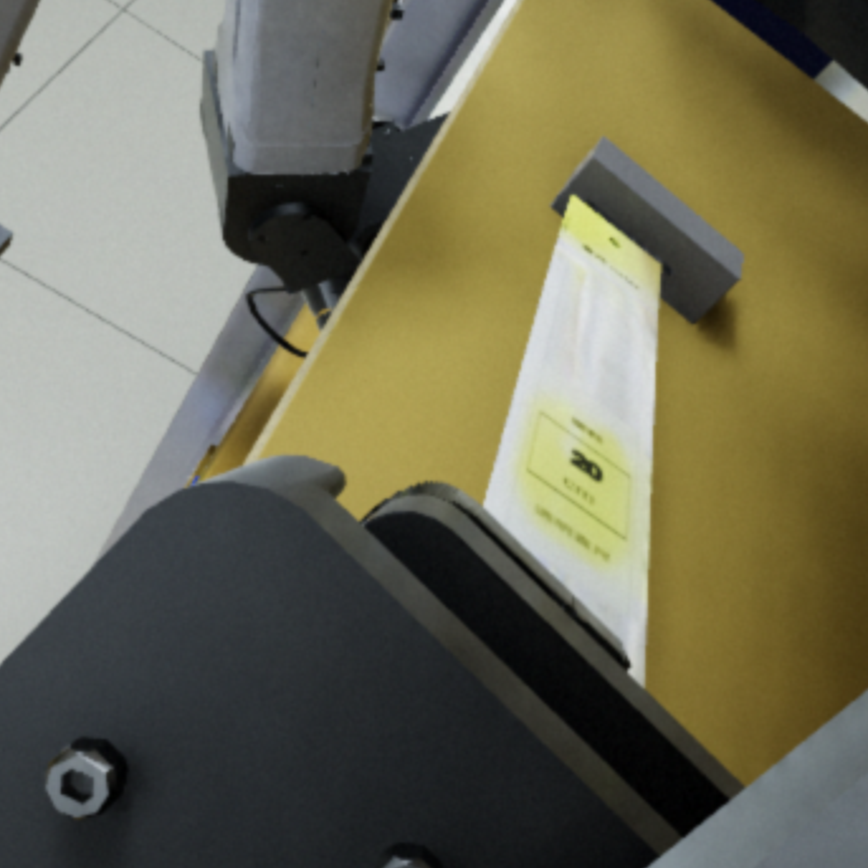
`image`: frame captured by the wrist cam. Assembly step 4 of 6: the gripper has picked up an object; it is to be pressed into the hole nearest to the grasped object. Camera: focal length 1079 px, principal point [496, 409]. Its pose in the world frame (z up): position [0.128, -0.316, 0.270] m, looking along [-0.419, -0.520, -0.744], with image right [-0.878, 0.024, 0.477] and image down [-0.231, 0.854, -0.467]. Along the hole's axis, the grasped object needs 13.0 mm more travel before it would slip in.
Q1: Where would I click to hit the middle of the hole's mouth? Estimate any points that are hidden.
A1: [629, 237]
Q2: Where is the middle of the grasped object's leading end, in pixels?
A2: [616, 231]
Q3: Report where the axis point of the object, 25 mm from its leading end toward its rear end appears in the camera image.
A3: [612, 259]
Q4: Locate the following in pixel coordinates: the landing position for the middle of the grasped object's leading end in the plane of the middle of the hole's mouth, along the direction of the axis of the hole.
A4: [622, 217]
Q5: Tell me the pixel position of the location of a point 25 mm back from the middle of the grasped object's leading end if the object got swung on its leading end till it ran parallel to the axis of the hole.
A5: [604, 259]
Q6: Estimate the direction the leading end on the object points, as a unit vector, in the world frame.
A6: [-0.38, -0.86, -0.35]
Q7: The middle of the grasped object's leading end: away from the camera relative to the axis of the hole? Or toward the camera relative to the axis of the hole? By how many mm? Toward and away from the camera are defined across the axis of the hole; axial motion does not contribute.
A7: 6 mm toward
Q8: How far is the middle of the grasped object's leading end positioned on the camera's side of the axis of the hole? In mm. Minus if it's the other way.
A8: 6
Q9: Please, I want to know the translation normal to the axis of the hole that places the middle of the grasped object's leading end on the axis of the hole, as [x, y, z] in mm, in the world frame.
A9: [-5.0, 3.9, -3.9]
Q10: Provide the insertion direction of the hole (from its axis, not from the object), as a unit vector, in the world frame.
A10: [-0.45, -0.85, -0.28]
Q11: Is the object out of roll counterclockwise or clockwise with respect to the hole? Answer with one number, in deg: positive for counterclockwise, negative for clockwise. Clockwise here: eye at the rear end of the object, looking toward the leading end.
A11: 0
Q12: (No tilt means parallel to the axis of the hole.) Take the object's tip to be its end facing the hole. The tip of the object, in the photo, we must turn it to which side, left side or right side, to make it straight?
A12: right
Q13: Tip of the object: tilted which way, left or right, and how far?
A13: 5° to the left
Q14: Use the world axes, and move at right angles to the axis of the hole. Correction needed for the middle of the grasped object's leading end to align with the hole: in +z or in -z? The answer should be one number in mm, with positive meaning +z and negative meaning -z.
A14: -4
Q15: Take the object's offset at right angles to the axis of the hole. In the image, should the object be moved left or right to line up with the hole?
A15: Right
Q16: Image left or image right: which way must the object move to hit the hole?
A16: Image right
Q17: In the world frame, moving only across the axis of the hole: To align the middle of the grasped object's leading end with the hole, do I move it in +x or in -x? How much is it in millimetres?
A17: 5 mm -x
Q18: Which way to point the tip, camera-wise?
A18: Toward the camera.
